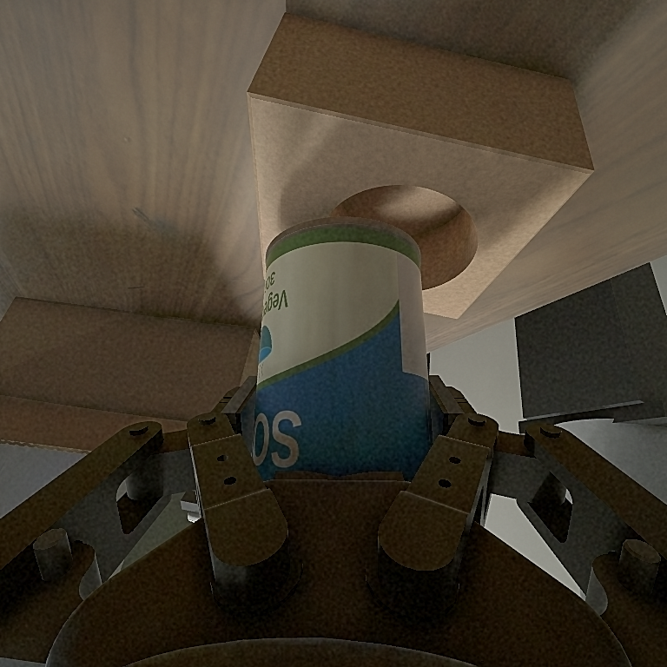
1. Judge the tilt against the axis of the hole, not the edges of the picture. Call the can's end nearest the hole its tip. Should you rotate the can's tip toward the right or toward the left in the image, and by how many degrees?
Toward the right, 8°
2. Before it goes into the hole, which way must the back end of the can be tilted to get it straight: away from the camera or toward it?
The back end must be tilted 9° toward the camera.
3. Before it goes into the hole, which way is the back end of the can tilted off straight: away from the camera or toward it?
The back end is tilted 9° away from the camera.
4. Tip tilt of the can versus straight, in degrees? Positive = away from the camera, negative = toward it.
-9°
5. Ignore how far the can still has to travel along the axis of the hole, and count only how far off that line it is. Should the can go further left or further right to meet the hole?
right
